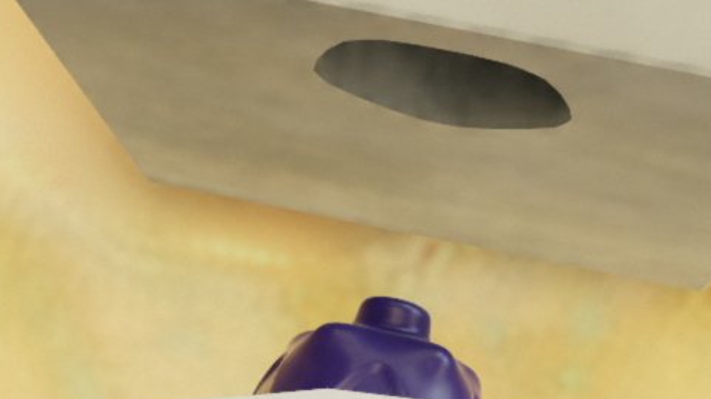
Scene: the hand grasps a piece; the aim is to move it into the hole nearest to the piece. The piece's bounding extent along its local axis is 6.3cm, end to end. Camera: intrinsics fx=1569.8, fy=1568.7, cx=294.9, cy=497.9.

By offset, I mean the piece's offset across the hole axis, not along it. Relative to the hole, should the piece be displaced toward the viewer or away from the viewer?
Away from the viewer
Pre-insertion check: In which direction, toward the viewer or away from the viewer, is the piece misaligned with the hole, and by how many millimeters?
Toward the viewer, 2 mm
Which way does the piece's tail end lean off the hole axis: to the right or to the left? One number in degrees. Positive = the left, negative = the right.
+1
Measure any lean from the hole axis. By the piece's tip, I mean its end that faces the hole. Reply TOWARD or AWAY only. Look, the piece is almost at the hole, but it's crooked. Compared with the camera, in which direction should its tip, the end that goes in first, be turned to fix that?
TOWARD
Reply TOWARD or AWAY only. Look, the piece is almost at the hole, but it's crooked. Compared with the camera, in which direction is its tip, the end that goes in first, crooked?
AWAY
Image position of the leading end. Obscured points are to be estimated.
[398, 300]
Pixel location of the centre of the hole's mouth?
[442, 88]
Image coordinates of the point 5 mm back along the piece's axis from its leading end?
[386, 350]
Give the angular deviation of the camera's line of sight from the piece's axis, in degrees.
79 degrees
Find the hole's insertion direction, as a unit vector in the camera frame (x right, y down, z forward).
[0.21, -0.98, 0.01]
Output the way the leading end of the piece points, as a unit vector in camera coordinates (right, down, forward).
[0.23, -0.97, 0.05]
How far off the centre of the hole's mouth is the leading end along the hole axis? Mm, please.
22 mm
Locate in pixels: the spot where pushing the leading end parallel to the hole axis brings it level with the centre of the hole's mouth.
[445, 83]
